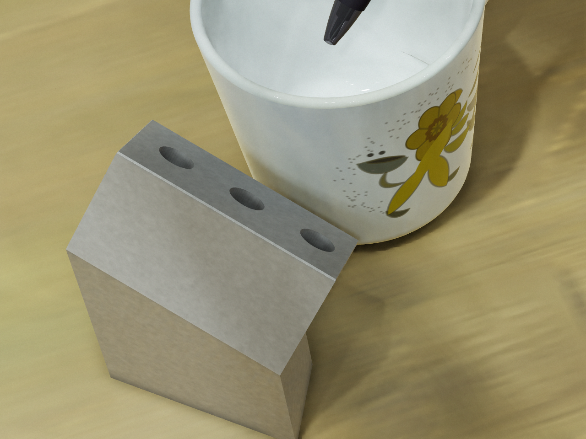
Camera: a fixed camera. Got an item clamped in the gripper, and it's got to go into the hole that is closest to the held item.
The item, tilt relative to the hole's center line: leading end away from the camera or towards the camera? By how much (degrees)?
0.6° away

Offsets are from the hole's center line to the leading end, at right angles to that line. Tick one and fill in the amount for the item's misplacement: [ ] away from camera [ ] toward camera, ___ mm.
Away from camera, 3.4 mm

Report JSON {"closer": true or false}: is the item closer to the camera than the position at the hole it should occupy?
{"closer": false}
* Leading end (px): (328, 42)
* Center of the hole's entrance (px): (247, 198)
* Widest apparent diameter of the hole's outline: 39 px
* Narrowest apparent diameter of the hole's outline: 14 px
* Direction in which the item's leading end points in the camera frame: [-0.44, 0.82, 0.38]
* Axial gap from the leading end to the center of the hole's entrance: 55.5 mm
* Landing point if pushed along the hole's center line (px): (245, 193)
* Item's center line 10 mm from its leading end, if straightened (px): (344, 14)
